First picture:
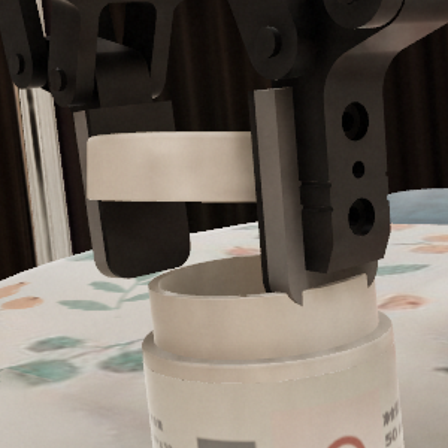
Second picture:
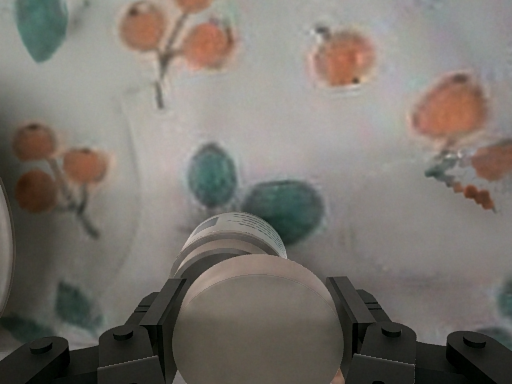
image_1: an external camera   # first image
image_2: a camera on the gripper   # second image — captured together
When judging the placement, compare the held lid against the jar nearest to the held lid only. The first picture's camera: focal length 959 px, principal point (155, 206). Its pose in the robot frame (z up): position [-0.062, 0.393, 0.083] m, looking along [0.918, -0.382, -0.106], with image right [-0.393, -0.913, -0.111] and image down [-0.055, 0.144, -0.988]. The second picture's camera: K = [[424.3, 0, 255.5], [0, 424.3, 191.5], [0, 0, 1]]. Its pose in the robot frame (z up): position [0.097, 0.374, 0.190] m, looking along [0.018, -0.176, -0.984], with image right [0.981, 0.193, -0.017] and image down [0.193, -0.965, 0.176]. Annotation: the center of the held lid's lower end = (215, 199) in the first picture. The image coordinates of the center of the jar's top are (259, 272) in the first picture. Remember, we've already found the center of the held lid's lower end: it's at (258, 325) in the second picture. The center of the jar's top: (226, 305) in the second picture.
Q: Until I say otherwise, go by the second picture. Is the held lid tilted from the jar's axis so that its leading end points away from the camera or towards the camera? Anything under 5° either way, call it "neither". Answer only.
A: Towards
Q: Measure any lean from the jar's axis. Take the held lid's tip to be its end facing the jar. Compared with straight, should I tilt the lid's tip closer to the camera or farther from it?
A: Farther from the camera.
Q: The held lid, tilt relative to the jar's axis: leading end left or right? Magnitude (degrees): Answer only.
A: Left, 1°
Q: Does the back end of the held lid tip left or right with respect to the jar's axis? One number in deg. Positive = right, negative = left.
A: 1
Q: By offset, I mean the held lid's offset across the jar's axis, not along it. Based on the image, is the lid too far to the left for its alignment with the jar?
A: No
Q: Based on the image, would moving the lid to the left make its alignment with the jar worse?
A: No
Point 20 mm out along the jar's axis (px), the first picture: (248, 168)
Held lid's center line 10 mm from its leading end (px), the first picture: (215, 149)
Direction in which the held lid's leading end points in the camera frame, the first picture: [0.00, 1.00, 0.02]
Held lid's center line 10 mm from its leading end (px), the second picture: (257, 345)
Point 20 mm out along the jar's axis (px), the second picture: (221, 334)
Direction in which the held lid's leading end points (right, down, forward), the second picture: [0.01, -0.31, 0.95]
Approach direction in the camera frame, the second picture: [0.02, -0.18, 0.98]
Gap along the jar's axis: 14 mm
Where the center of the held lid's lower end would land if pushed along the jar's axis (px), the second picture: (258, 306)
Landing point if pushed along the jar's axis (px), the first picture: (222, 267)
